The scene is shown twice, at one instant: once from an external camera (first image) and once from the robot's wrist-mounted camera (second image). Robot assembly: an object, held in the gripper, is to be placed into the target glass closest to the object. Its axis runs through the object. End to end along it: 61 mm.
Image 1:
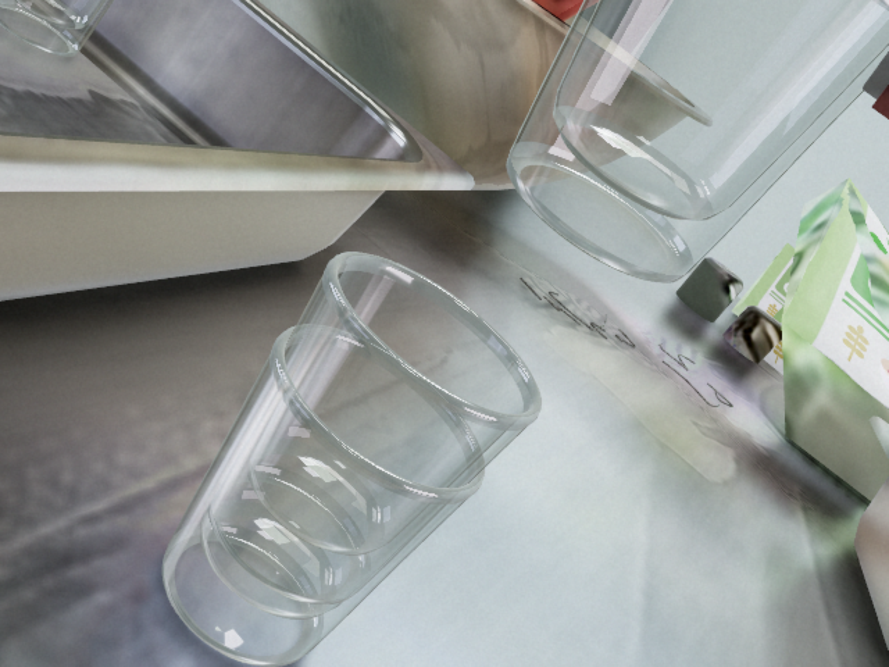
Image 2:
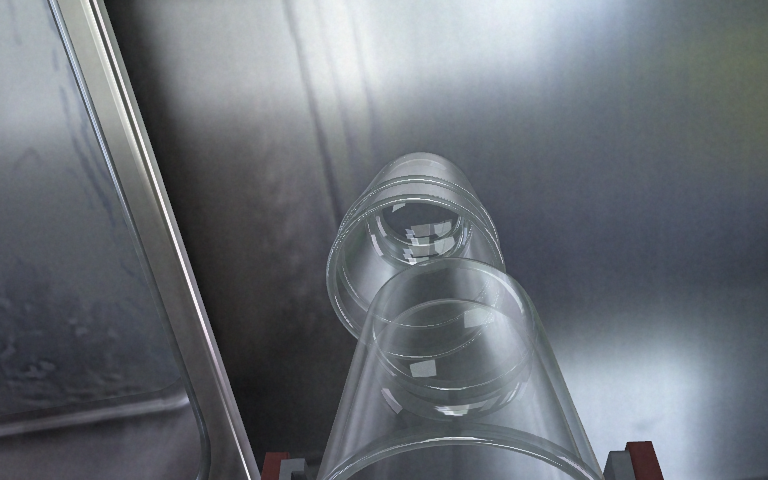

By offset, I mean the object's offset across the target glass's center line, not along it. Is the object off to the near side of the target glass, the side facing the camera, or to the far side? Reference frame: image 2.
near

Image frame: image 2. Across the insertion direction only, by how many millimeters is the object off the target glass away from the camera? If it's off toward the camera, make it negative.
-4.8 mm

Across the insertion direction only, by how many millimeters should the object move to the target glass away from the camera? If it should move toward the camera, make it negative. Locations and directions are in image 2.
+4.8 mm

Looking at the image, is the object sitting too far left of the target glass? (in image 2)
No

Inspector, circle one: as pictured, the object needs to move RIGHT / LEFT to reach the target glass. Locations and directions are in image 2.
Left

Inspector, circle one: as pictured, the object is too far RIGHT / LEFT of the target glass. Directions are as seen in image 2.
Right

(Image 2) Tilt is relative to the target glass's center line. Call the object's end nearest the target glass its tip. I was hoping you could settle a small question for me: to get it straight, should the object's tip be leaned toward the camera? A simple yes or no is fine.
No
